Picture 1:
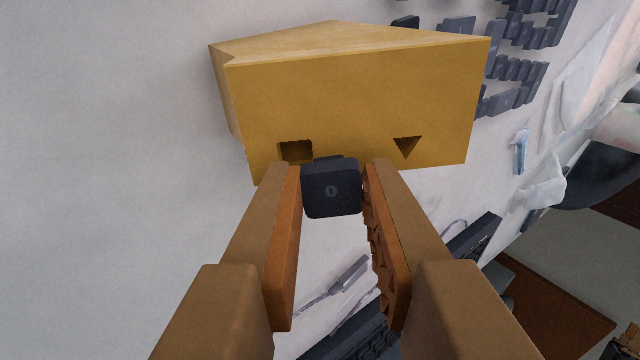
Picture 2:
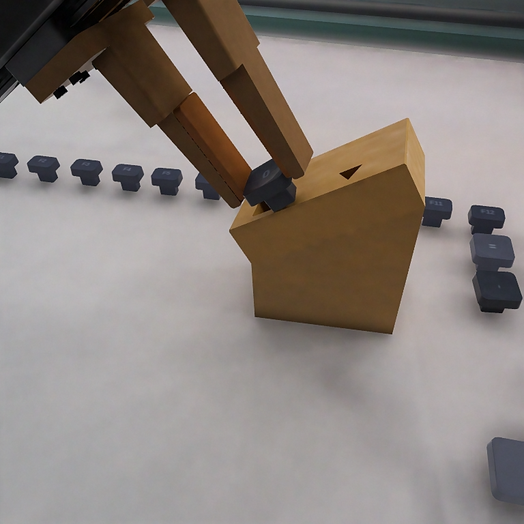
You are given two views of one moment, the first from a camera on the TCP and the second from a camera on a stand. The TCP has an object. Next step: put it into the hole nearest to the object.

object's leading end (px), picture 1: [330, 168]
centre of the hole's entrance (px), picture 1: [295, 156]
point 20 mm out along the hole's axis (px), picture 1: [294, 197]
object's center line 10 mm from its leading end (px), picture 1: [331, 191]
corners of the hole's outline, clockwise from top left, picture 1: [275, 142], [311, 139], [314, 169], [281, 173]
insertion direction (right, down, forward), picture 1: [-0.06, -0.51, 0.86]
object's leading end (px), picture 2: [285, 199]
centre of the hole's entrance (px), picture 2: [266, 205]
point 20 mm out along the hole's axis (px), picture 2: [236, 156]
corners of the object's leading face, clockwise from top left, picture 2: [275, 197], [296, 186], [295, 201], [273, 212]
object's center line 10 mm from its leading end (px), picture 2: [267, 177]
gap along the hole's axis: 1.3 mm
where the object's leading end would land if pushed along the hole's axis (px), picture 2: [287, 202]
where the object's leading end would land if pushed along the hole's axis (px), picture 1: [329, 166]

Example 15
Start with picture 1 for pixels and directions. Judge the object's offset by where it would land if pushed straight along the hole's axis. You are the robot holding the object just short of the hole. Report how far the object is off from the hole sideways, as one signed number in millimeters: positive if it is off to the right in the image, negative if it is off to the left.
+9.3 mm

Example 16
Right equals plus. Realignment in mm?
-9.3 mm

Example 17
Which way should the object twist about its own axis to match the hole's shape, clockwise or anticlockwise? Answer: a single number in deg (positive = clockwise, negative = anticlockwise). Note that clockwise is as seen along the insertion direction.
+5

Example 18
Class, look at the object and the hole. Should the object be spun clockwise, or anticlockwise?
clockwise

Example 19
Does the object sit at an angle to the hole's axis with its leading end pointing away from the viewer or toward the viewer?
toward

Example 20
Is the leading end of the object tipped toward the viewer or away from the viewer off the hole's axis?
toward

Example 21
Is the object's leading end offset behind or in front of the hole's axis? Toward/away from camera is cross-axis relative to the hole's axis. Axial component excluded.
behind

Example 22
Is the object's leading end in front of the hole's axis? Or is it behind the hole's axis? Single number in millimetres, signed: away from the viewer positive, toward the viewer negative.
+4.0

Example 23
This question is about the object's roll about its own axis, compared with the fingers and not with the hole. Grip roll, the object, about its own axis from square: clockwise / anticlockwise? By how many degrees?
7 deg anticlockwise

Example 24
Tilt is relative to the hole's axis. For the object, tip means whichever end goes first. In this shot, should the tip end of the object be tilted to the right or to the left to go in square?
It should be tilted to the left.

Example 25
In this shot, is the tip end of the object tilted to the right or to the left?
It's tilted to the right.

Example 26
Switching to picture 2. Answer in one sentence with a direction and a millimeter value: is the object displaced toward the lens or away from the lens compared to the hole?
It is displaced 8.0 mm toward the lens.

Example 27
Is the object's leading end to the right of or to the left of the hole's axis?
right

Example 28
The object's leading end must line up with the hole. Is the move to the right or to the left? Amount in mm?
6.2 mm left
